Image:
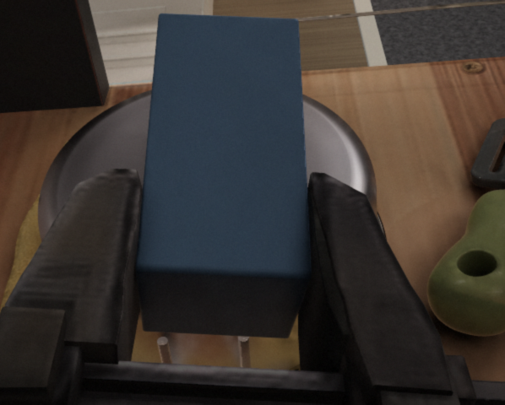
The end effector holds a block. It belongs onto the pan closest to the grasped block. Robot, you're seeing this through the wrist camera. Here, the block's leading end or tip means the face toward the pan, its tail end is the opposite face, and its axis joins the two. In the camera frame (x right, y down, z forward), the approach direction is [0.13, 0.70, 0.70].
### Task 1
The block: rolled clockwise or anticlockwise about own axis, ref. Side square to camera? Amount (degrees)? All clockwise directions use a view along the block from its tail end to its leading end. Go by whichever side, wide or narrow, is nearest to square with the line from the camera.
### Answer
4° anticlockwise

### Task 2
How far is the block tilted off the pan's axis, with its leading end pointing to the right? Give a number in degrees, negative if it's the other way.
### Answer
-7

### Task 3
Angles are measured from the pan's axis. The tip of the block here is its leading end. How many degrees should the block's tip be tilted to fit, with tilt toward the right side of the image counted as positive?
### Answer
7°

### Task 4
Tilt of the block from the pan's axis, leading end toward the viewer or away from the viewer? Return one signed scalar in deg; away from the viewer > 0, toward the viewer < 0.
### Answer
14

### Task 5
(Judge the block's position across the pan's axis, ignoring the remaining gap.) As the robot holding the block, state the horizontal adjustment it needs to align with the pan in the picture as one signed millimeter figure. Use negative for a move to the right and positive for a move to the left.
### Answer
+3 mm

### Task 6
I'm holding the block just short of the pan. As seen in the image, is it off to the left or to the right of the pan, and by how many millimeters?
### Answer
To the right, 3 mm

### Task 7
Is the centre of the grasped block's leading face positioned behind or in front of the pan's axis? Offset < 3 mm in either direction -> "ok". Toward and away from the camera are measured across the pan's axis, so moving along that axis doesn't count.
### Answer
In front

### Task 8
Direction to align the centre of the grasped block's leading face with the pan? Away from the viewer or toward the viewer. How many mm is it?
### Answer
26 mm away
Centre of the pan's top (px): (200, 171)
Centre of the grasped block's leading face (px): (218, 208)
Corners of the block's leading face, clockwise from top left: (161, 100), (281, 105), (289, 340), (142, 333)
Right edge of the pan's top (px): (362, 148)
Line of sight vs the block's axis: 31°
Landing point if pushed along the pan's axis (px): (223, 242)
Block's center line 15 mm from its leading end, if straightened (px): (212, 159)
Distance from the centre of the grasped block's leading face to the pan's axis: 26 mm
